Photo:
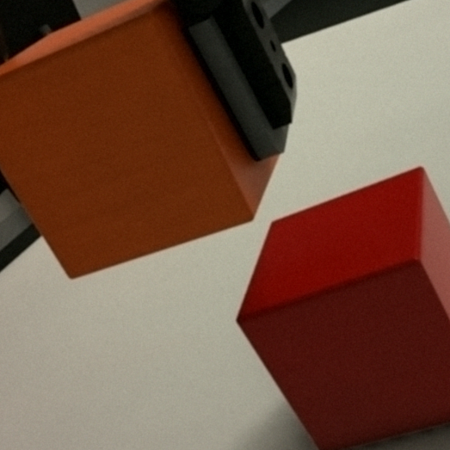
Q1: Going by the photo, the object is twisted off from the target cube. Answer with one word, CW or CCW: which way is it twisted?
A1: CCW
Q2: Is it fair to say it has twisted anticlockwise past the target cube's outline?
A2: Yes
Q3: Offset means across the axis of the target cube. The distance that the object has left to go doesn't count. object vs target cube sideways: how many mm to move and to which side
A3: 28.9 mm, right
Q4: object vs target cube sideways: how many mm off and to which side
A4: 28.9 mm, left
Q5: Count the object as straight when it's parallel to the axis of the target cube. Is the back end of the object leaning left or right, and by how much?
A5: Right, 4°
